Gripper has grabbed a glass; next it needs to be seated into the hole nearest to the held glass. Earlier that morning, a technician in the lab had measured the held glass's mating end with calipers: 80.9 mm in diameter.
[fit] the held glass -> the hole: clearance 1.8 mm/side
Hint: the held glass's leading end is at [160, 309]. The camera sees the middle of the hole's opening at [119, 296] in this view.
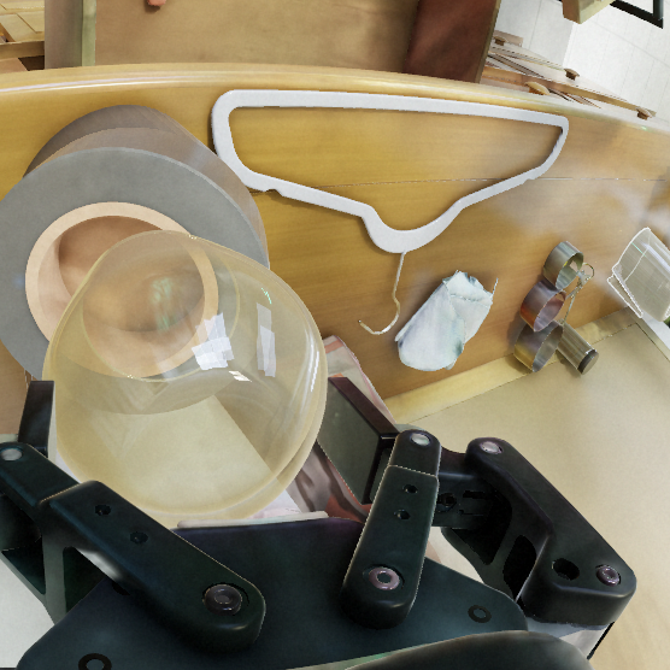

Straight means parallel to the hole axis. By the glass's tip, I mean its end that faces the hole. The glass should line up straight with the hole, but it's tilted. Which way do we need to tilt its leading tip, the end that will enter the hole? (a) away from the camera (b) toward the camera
b
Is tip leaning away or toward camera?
away
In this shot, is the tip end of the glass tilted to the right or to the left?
It's tilted to the left.
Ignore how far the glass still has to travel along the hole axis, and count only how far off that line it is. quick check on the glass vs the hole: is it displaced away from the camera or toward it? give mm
toward the camera, 20.5 mm
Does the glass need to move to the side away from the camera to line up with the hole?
Yes
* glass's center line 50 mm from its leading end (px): [177, 360]
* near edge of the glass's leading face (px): [184, 232]
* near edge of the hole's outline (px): [143, 220]
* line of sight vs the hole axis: 29 deg
